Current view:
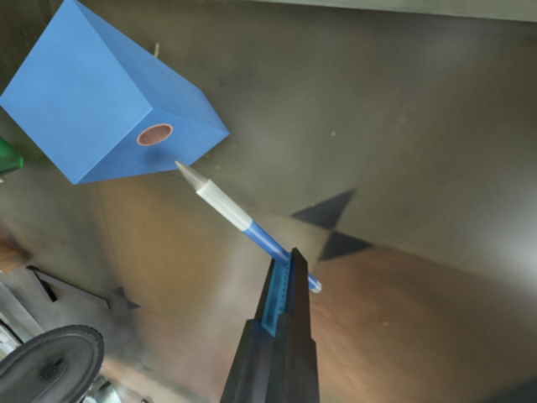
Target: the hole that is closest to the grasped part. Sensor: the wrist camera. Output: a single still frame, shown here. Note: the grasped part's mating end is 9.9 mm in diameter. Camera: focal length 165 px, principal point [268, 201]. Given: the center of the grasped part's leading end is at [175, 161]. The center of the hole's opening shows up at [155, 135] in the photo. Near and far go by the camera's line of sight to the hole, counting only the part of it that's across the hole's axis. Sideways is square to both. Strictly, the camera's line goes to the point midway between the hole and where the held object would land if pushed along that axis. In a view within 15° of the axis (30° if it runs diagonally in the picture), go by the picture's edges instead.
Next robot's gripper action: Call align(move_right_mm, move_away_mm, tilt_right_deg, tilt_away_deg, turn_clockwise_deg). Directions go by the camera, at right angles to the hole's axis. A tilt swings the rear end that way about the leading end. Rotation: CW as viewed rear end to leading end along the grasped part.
align(0.0, 2.0, -12, -14, 0)
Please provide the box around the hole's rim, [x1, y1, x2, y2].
[139, 125, 170, 144]
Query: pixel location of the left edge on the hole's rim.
[140, 142]
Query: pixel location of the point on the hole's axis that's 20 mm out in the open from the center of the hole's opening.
[182, 170]
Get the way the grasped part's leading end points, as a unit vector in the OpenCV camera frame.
[-0.61, -0.66, -0.45]
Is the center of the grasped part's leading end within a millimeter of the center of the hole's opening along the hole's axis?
no
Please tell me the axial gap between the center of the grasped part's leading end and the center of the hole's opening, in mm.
15.2
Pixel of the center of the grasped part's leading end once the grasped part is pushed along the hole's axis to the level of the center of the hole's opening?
[154, 133]
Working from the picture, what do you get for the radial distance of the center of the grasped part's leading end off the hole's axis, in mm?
2.0
